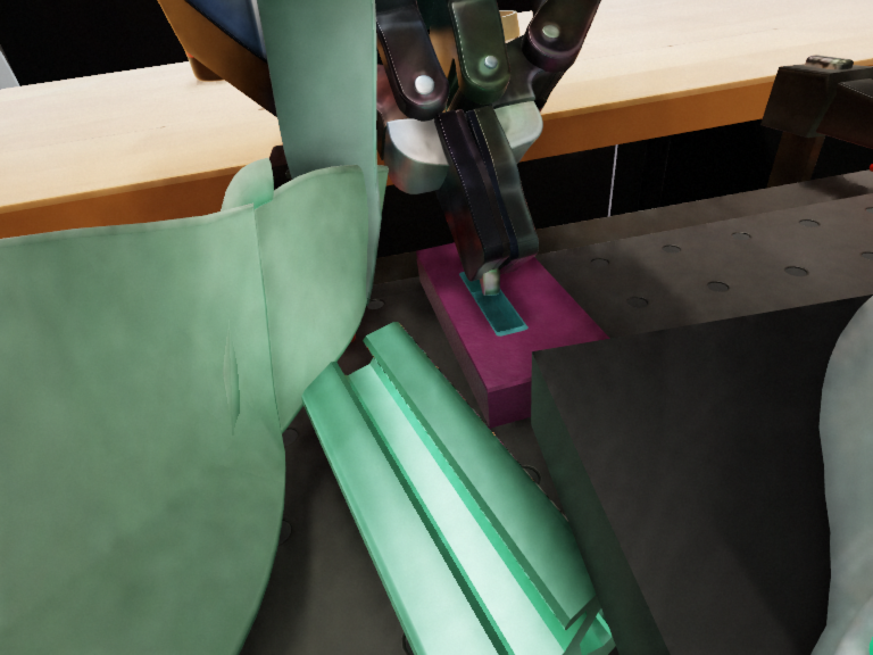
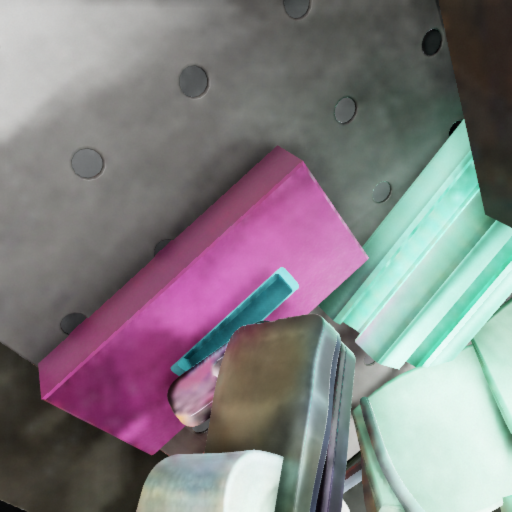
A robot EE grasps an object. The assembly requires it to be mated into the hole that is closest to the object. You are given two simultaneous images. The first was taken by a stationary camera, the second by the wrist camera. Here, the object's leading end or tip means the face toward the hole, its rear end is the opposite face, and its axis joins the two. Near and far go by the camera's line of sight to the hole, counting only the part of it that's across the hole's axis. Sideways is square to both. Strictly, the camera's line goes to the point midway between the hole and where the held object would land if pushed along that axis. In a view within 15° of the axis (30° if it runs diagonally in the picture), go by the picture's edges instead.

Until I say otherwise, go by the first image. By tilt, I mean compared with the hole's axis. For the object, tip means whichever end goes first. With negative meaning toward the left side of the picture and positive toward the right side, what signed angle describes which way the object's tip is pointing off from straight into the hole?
-2.2°
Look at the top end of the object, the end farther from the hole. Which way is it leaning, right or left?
Right
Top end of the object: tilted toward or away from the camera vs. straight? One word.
toward
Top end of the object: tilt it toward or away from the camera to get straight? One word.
away
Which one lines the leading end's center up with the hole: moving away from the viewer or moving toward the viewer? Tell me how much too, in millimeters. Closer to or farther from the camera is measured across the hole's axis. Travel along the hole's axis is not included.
6.6 mm toward
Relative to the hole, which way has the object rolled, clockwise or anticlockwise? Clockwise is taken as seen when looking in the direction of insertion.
Clockwise
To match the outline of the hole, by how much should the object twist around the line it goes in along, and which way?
Anticlockwise, 12.1°.
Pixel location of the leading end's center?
(485, 273)
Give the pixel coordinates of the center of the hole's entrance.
(490, 298)
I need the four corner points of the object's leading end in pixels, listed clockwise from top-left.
(473, 250), (487, 249), (499, 298), (483, 300)
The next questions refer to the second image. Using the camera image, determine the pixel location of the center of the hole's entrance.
(236, 326)
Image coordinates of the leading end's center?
(218, 355)
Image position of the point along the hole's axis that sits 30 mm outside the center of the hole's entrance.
(299, 422)
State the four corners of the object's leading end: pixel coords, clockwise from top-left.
(164, 384), (261, 315), (268, 328), (174, 396)
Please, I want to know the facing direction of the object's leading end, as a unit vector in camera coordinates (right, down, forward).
[-0.44, -0.40, 0.81]
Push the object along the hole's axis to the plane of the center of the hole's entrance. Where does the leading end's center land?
(211, 343)
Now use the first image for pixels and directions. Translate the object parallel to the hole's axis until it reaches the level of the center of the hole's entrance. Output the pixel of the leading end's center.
(486, 285)
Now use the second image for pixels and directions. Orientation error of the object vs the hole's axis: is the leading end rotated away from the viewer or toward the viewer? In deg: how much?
1.9° away
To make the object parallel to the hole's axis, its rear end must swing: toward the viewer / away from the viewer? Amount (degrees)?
1.9° away
